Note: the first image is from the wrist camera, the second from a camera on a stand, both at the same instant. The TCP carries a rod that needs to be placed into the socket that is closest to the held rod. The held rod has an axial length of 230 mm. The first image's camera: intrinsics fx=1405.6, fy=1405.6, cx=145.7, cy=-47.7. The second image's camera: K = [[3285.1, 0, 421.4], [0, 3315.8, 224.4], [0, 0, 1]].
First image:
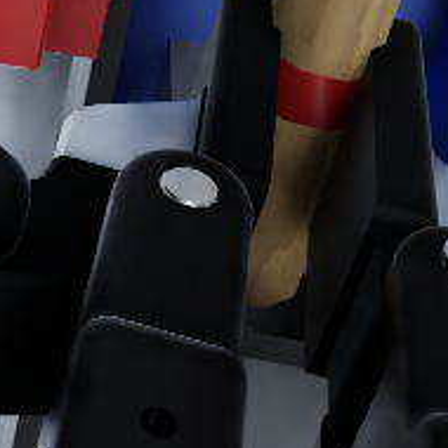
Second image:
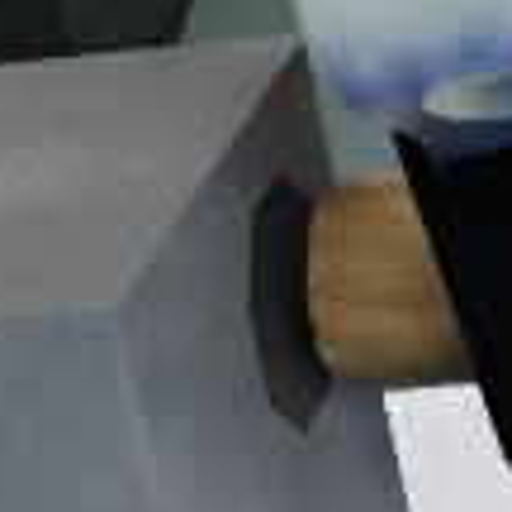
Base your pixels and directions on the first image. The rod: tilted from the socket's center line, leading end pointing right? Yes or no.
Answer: No

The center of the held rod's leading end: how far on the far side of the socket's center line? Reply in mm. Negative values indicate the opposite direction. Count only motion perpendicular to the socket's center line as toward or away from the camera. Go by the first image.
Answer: 0.1

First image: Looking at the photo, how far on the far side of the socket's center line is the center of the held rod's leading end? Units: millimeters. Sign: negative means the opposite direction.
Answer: 0.1

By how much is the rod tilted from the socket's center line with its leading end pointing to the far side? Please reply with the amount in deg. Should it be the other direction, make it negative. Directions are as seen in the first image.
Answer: -1.3

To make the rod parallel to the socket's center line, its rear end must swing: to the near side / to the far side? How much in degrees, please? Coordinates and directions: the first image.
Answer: Near side, 1.3°
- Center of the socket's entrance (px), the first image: (280, 300)
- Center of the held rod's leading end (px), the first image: (240, 277)
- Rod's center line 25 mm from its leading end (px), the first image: (305, 85)
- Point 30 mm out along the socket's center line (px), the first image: (348, 66)
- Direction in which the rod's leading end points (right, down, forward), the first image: [-0.27, 0.91, 0.32]
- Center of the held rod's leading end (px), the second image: (336, 283)
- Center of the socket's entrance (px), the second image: (292, 303)
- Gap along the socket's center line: 1.2 mm
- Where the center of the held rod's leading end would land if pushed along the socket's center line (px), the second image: (317, 285)
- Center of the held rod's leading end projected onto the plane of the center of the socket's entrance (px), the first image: (237, 286)

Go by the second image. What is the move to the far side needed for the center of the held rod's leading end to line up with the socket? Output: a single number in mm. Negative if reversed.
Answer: -5.0

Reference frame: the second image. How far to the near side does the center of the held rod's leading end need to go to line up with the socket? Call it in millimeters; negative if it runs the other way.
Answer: 5.0
